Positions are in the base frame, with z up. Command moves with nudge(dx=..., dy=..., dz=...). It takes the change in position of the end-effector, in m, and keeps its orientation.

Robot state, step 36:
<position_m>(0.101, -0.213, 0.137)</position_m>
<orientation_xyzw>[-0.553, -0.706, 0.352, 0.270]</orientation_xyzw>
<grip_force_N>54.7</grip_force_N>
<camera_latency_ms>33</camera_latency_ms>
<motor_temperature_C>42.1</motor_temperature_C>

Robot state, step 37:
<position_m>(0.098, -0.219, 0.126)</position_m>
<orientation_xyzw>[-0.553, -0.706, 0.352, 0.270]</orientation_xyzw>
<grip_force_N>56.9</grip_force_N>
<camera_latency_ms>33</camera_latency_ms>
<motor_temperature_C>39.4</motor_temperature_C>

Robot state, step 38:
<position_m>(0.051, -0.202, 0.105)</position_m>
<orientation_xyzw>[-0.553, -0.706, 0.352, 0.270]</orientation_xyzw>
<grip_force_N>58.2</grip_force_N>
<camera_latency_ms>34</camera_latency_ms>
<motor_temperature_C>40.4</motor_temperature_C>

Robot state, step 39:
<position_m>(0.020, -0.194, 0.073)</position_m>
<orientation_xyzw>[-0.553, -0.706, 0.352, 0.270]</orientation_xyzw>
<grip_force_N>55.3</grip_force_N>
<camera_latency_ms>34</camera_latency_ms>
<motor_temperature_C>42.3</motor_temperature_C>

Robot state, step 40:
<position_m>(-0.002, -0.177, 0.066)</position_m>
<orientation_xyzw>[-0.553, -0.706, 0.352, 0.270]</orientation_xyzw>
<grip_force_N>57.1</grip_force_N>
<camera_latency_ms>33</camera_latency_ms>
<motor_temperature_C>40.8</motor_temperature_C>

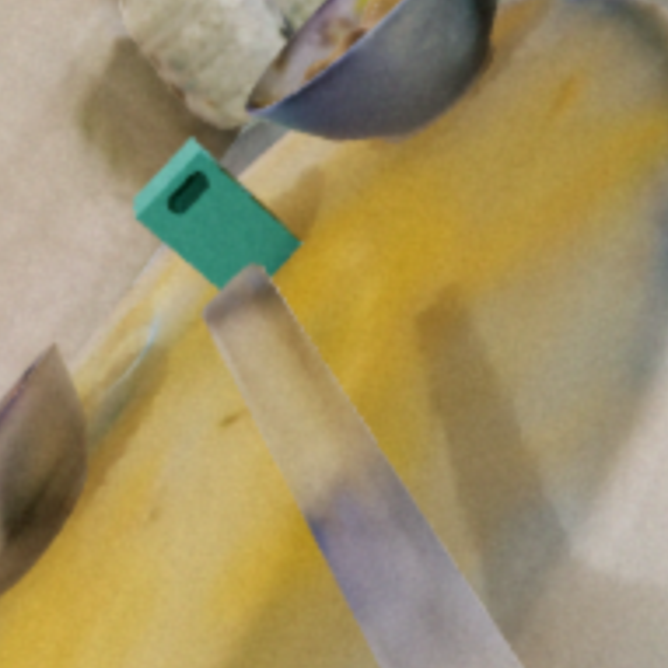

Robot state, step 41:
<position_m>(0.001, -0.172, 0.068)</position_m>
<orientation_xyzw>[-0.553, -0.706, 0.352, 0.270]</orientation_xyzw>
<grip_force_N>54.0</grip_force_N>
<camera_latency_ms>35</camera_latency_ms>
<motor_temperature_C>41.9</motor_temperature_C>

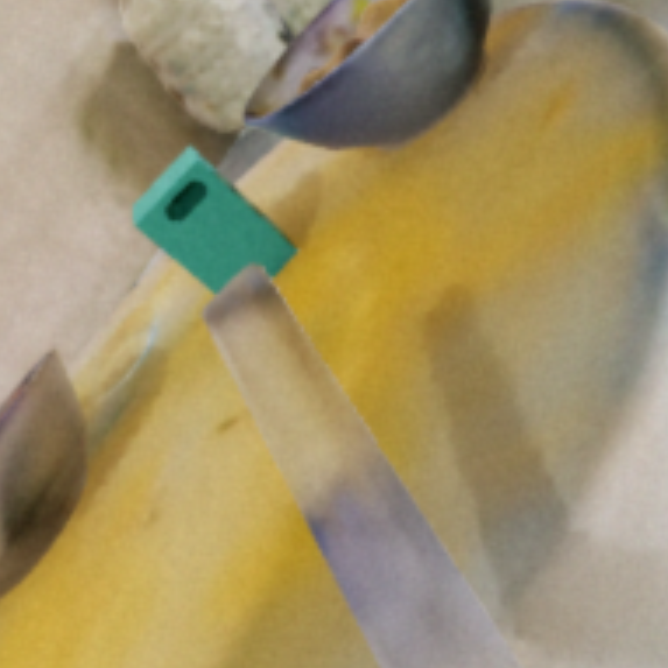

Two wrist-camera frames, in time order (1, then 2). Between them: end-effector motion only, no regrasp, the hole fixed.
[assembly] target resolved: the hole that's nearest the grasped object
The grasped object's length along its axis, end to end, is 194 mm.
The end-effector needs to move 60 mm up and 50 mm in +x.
nudge(dx=0.050, dy=0.000, dz=0.060)
